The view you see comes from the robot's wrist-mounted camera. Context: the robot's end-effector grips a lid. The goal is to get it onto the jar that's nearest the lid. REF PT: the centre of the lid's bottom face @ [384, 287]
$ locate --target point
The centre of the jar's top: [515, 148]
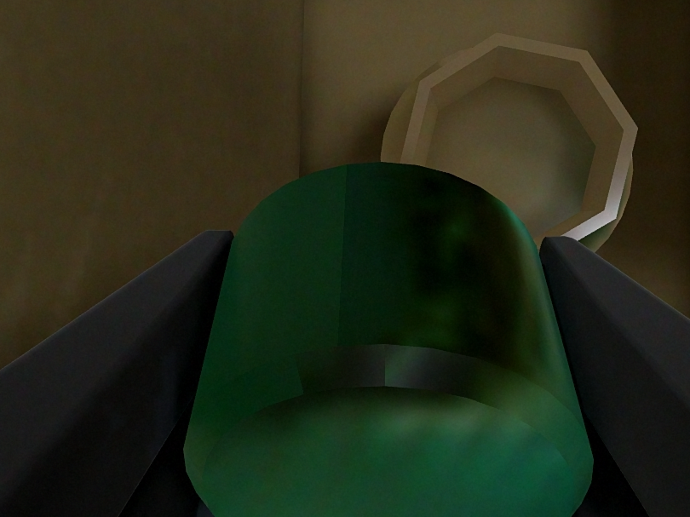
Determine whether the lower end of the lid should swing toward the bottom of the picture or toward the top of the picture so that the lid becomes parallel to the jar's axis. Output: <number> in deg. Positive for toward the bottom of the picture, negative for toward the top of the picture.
38
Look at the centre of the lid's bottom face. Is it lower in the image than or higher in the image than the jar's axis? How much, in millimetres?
Lower, 15 mm
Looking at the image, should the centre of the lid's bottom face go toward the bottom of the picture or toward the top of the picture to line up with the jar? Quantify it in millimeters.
Up, 15 mm
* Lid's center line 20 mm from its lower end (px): [382, 466]
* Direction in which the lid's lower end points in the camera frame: [0.04, -0.60, 0.80]
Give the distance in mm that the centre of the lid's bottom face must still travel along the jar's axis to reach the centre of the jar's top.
Unclear from nearly end-on: about 9 to 20 mm. A look from the side would settle it.
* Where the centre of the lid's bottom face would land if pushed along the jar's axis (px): [395, 277]
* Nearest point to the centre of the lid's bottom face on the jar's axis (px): [521, 139]
